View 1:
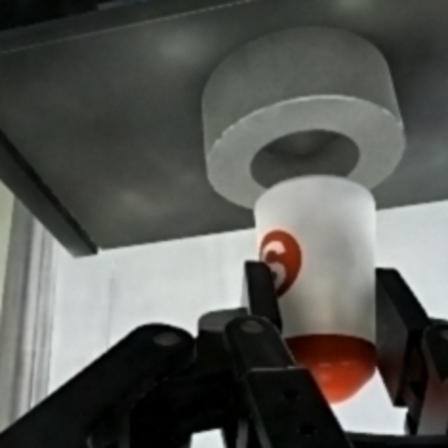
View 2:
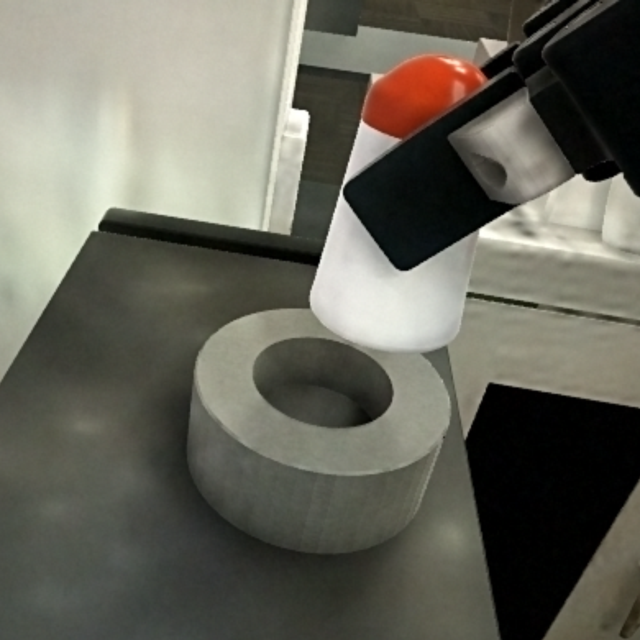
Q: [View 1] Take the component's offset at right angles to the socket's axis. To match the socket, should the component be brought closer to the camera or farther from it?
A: Farther
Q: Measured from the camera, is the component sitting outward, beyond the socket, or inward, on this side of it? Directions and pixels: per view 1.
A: Inward
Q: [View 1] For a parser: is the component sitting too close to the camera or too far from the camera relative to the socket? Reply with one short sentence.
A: It is too close to the camera.
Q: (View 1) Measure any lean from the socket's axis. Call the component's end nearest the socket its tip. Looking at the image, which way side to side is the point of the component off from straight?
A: Right
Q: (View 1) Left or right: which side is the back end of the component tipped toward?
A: Left
